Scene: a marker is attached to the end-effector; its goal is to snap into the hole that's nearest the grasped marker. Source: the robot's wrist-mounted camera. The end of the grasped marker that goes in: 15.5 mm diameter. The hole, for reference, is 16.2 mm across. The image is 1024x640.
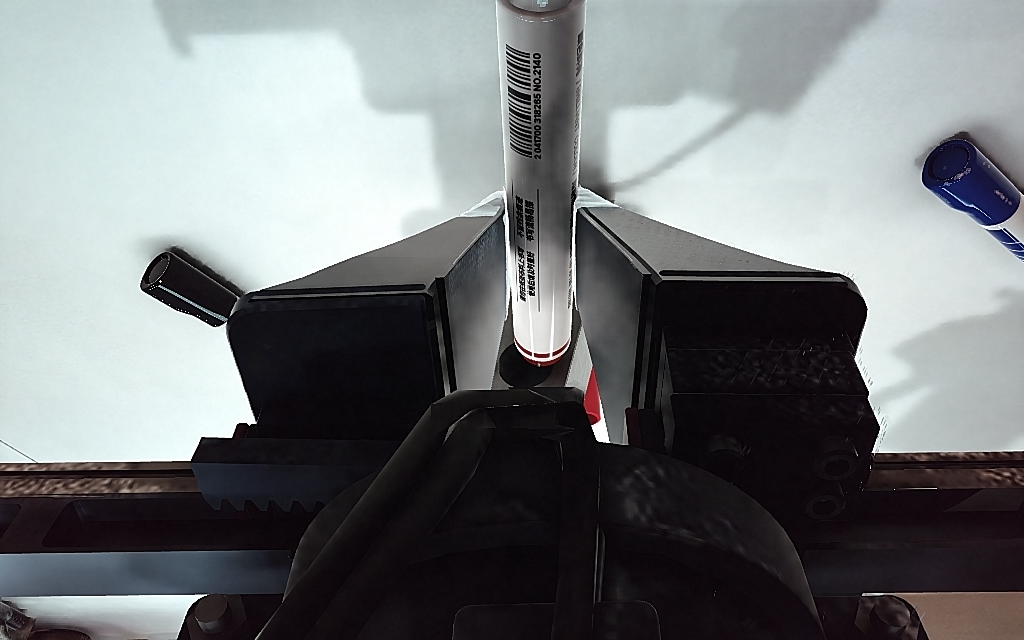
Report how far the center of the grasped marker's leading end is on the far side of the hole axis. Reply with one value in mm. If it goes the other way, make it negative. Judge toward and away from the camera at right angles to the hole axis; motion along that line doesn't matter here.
+0.3
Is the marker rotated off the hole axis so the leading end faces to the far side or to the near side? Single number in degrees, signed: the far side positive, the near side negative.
+4
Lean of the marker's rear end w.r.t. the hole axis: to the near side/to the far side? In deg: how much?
near side, 4°
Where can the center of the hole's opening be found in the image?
(525, 363)
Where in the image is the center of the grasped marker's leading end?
(542, 348)
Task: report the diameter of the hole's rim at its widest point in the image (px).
57 px
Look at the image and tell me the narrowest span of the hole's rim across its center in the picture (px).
48 px
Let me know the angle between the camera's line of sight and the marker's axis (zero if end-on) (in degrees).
30°
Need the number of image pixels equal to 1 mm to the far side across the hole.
3.0
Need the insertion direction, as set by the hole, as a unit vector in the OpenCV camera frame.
[0.19, 0.55, 0.81]
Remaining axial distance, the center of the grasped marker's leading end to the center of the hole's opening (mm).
4.1 mm
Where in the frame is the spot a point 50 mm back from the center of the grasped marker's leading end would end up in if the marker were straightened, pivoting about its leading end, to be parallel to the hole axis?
(507, 234)
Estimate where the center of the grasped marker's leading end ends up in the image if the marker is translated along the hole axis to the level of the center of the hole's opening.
(544, 356)
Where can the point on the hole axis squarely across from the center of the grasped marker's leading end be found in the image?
(523, 355)
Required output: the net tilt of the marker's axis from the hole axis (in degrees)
9°
